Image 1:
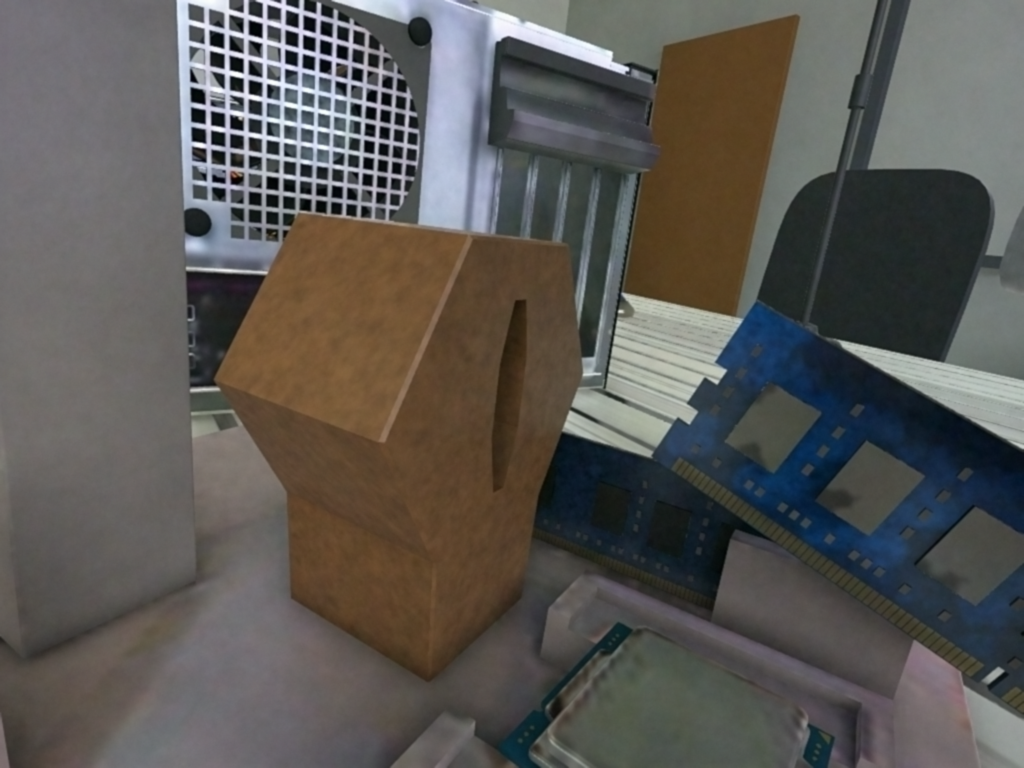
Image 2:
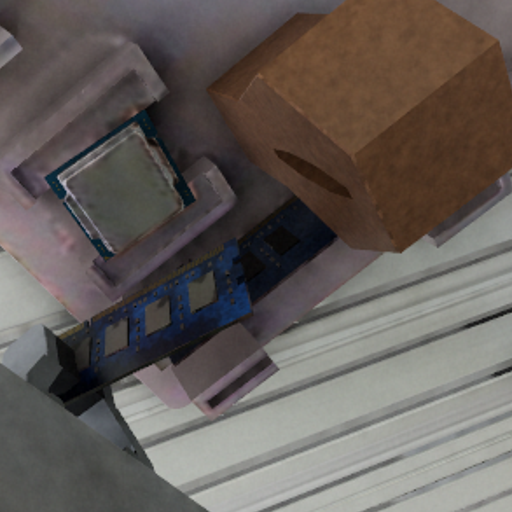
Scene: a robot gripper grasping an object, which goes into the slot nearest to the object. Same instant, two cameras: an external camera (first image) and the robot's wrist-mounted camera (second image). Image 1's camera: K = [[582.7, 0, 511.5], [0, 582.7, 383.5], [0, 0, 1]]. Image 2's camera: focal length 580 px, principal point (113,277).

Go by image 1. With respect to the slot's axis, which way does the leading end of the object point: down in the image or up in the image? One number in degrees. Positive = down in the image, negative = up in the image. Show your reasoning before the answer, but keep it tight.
Leading end at (700,382)
30 mm back along its center line: (884,498)
If it were straight, that would be at (926,434)
The difference has a component of 72.4 px down in the image
At about 7.25 px/mm, that's 72.4 / 7.25 = 10.0 mm
Its rear end leans asin(10.0 / 30) = 19° that way, so its leading end points up in the image
=> -19
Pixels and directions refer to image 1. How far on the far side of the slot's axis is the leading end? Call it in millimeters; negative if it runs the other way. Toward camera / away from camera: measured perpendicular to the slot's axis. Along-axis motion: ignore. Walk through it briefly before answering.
Image 1: leading end at (700,382), slot at (509,399)
Image 2: leading end at (243,273), slot at (309,171)
Let g be the gap along the axis, d the offset away from image 1's camera, and s the offset downward in image 1
s ≈ -10.8 mm
In image 1 it looks 28.4 mm out along the axis: 0.88 g + 0.48 d + 0.03 s = 28.4
In image 2 it looks 10.4 mm across the axis (down is positive): 0.63 d - 0.78 s = 10.4
Solving: g = 30.9 mm, d = 3.1 mm
=> 3.1
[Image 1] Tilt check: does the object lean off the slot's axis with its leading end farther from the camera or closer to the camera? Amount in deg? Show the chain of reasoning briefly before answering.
If it were straight, the object would be seen about 78° from end-on
It's seen about 87° from end-on
Its rear end leans 87 - 78 = 9° farther from the camera, so its leading end points closer to the camera
=> closer, 9°
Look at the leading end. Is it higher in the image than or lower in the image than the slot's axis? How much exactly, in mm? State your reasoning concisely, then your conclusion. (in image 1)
Leading end at (700,382), slot at (509,399)
Gap along the axis ≈ 31.0 mm
Pushed straight in, it lands at (532,343)
Its miss has a component of 59.2 px up in the image
Scale that way ≈ 5.5 px/mm
Offset = 59.2 / 5.5 = 10.8 mm
=> higher, 10.8 mm
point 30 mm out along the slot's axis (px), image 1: (672,446)
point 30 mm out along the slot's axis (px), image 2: (221,241)
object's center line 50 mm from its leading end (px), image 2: (99,349)
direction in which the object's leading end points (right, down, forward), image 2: [0.78, -0.45, -0.43]
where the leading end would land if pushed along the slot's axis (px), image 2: (338,199)
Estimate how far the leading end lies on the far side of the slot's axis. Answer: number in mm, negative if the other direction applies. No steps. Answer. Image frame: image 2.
-3.9
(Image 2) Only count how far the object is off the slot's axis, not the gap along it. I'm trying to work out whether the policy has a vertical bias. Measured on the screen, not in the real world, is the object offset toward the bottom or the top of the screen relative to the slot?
Bottom
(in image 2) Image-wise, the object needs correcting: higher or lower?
Higher
